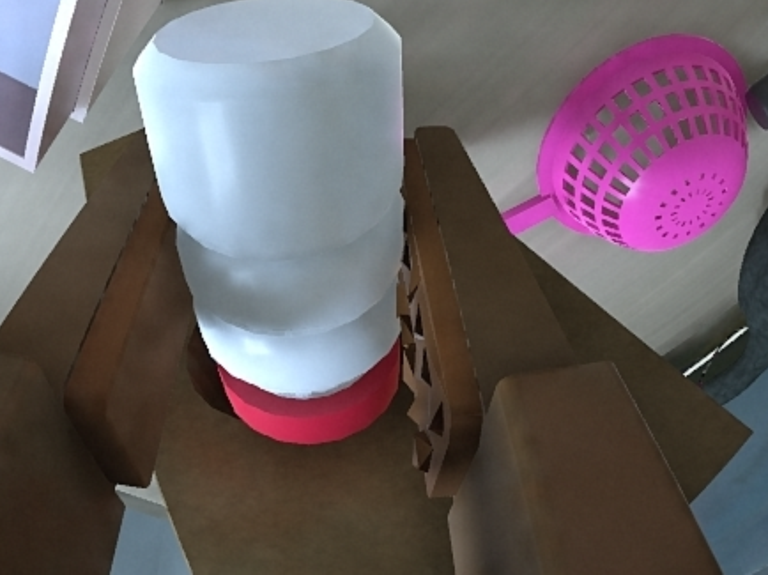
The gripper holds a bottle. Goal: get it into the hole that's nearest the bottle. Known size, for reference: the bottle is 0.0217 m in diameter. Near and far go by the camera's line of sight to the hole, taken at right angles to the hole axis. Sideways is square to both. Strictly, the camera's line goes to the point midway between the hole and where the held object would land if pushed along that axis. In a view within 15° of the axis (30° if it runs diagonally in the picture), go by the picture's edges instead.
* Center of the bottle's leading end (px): [312, 376]
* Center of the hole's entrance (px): [270, 343]
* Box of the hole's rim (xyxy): [186, 277, 358, 420]
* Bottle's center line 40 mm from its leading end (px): [268, 69]
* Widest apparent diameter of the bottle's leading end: 173 px
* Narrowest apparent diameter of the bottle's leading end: 131 px
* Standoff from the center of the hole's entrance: 4 mm
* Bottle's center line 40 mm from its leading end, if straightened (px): [207, 103]
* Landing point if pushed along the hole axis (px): [319, 392]
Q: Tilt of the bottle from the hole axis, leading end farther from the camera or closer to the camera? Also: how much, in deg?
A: Closer, 4.4°
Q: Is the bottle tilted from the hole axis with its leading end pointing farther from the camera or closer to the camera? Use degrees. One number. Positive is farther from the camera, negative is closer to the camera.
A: -4.4
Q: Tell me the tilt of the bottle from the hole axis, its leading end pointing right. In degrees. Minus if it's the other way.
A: -8.4
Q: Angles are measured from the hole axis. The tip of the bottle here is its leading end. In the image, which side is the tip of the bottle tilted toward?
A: Left
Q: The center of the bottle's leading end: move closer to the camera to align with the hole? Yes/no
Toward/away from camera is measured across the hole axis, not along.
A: No
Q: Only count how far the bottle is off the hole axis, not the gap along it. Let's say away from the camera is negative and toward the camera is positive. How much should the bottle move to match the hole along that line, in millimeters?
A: -10 mm
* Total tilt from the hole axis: 9.5°
